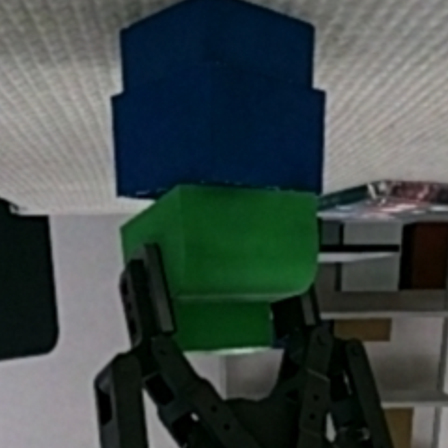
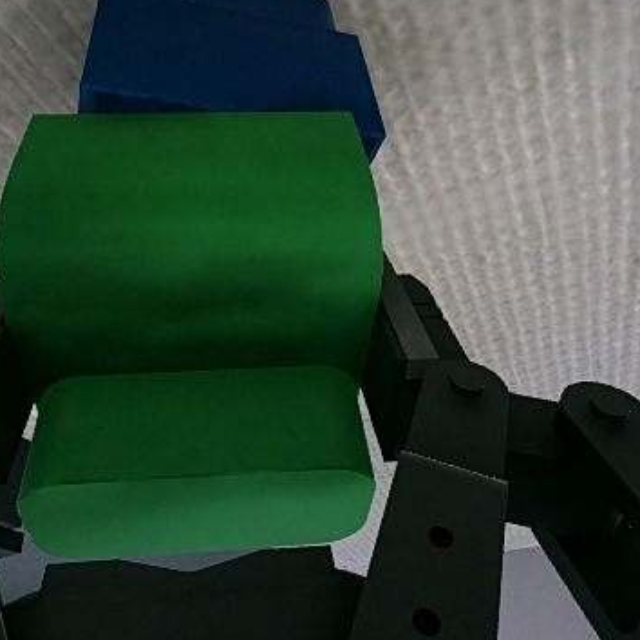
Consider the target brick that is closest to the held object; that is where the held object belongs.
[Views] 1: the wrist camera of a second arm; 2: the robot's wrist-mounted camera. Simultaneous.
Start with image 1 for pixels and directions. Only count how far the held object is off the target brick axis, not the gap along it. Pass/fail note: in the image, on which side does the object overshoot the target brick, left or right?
Left
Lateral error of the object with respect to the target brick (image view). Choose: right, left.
Left
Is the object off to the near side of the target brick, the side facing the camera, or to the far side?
near
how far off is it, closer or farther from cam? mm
closer, 1.2 mm
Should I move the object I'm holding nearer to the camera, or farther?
I should move it farther.
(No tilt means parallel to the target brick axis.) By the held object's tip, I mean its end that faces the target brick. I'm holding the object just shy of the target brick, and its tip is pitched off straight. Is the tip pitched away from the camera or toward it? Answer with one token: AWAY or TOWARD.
AWAY
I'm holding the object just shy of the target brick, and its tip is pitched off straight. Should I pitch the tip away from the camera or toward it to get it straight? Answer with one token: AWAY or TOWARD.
TOWARD
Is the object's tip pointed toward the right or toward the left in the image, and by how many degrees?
Toward the left, 4.6°
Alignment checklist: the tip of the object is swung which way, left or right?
left
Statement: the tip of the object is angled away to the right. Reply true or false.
false
